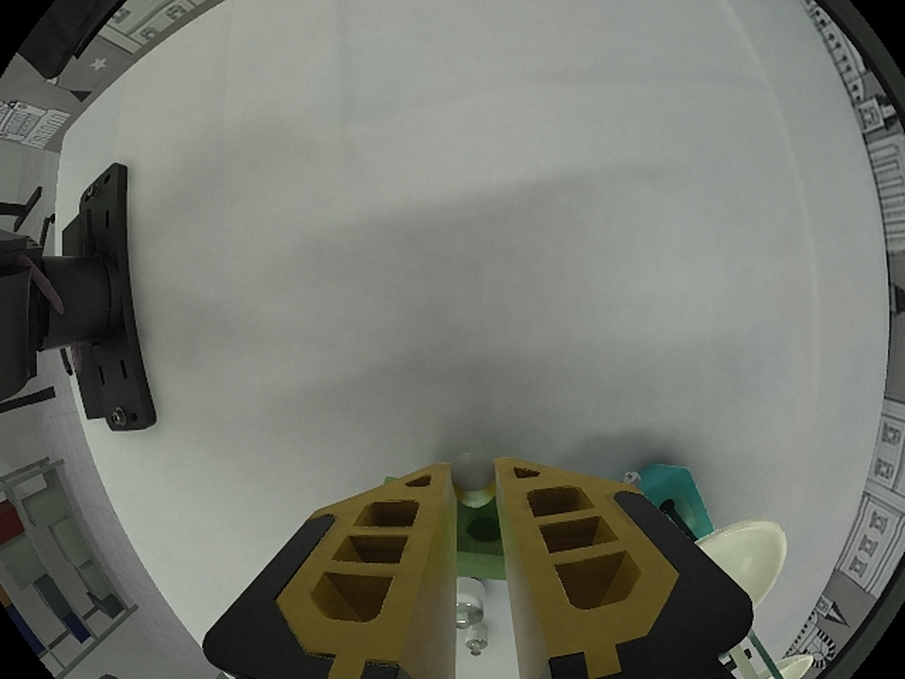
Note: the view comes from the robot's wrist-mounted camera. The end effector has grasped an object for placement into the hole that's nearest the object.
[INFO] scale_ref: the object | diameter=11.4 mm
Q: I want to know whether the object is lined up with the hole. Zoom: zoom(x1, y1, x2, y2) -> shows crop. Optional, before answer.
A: zoom(400, 430, 550, 580)
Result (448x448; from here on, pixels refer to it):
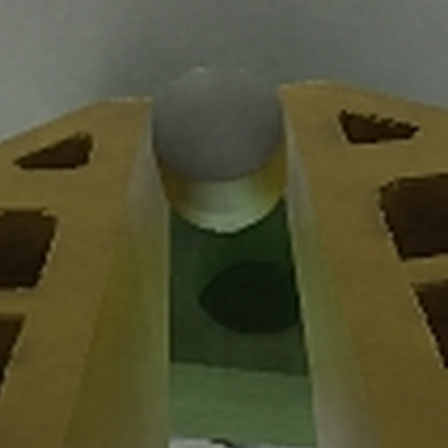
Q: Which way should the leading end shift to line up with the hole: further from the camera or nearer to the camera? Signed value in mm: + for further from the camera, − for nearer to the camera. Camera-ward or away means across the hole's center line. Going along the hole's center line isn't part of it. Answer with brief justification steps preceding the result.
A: Leading end at (229, 212), hole at (258, 275)
Gap along the axis ≈ 9.1 mm
Pushed straight in, it lands at (229, 249)
Its miss has a component of 26.1 px further from the camera
Scale that way ≈ 8.63 px/mm
Offset = 26.1 / 8.63 = 3.0 mm
Final answer: -3.0
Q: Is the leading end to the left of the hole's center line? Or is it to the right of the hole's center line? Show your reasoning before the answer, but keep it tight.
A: Leading end at (229, 212), hole at (258, 275)
Gap along the axis ≈ 9.1 mm
Pushed straight in, it lands at (229, 249)
Its miss has a component of 28.9 px to the left
Scale that way ≈ 9.79 px/mm
Offset = 28.9 / 9.79 = 3.0 mm
Final answer: Left
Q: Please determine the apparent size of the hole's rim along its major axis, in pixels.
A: 131
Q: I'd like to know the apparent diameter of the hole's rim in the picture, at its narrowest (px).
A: 116
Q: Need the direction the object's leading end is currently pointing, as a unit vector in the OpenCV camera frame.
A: [0.11, 0.76, 0.64]
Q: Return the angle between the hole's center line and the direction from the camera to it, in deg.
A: 23
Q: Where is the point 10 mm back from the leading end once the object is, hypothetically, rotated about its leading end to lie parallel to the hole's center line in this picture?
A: (228, 163)
